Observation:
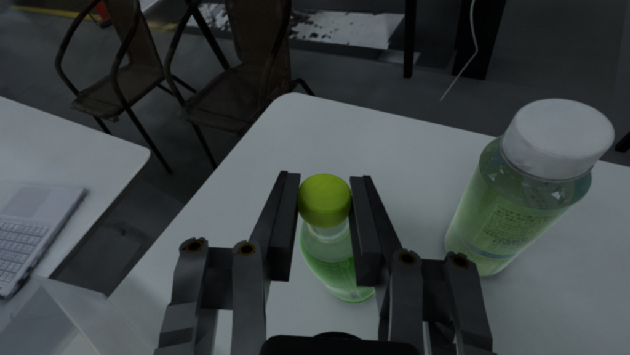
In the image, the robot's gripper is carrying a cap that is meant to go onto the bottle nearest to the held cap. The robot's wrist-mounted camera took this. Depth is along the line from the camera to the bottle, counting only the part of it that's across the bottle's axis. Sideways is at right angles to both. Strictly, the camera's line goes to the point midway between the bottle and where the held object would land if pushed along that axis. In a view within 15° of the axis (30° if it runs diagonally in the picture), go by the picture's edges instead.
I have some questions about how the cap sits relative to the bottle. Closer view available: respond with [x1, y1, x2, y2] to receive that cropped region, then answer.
[280, 160, 380, 260]
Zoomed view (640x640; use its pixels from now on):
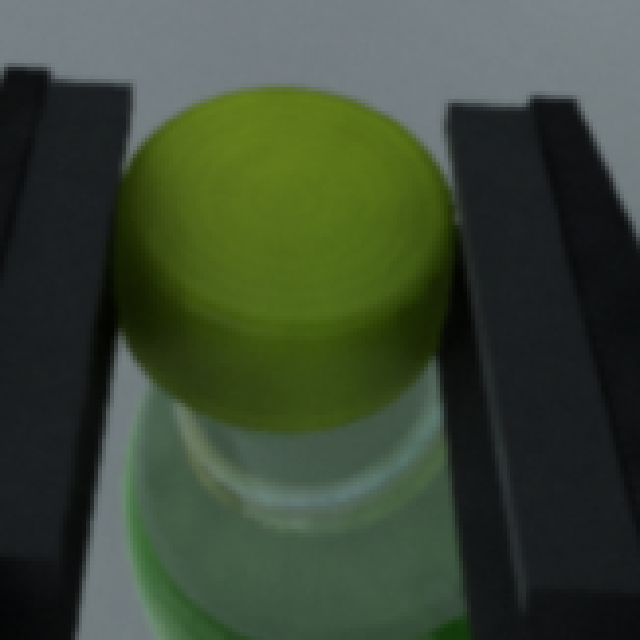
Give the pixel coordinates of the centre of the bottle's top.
[288, 321]
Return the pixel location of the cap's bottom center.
[280, 293]
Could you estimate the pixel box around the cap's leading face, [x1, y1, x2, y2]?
[114, 172, 446, 432]
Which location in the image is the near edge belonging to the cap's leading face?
[344, 425]
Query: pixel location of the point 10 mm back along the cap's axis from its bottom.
[285, 221]
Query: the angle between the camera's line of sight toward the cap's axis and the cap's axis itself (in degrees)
39 degrees
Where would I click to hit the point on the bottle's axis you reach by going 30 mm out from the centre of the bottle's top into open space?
[218, 164]
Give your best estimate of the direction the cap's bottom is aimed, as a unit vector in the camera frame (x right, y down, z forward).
[-0.03, 0.71, 0.70]
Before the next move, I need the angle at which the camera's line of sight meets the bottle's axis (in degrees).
29 degrees
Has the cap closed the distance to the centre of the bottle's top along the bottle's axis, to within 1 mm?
No
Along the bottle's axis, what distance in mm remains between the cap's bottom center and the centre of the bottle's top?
14.3 mm
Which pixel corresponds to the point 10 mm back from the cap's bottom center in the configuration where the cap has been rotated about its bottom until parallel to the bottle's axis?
[256, 240]
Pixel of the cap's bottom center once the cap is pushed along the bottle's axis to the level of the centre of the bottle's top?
[309, 360]
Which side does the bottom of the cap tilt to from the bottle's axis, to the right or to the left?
Left
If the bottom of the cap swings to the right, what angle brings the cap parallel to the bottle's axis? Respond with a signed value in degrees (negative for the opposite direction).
+18
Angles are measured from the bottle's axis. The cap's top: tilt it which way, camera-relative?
Toward the camera.
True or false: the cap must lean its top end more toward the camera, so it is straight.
True
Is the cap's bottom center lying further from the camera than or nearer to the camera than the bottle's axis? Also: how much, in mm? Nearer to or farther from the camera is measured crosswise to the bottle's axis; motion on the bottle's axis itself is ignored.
Nearer, 5.0 mm
